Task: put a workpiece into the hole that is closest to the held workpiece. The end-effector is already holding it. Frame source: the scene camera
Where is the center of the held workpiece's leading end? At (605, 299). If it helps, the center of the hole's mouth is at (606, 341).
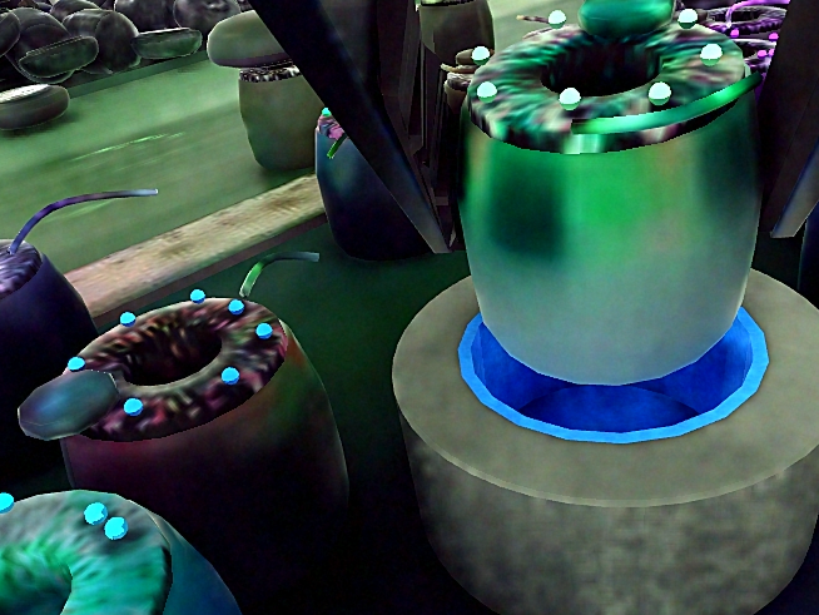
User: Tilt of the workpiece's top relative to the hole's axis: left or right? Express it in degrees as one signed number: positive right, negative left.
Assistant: -1
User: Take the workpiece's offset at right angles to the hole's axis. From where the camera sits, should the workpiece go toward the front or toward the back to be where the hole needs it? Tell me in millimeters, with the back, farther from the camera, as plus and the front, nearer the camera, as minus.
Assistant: -7.8 mm
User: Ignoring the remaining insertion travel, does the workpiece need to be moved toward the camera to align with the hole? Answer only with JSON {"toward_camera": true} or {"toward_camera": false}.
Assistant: {"toward_camera": true}
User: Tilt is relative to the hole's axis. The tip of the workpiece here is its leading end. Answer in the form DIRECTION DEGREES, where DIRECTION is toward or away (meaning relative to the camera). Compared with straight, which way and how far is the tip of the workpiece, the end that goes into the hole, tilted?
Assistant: away 8
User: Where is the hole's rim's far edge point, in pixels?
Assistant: (606, 273)
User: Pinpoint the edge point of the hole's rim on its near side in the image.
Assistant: (605, 433)
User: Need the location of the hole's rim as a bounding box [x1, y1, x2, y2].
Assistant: [471, 274, 753, 432]
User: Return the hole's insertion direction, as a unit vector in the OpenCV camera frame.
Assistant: [0.12, 0.81, 0.58]
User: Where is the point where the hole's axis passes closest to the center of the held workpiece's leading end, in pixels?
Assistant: (606, 321)
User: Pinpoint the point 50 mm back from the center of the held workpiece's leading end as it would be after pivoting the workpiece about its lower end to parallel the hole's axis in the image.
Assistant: (607, 32)
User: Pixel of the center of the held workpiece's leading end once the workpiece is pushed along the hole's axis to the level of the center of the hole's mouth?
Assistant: (605, 319)
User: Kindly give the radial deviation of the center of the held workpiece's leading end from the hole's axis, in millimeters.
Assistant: 7.8 mm
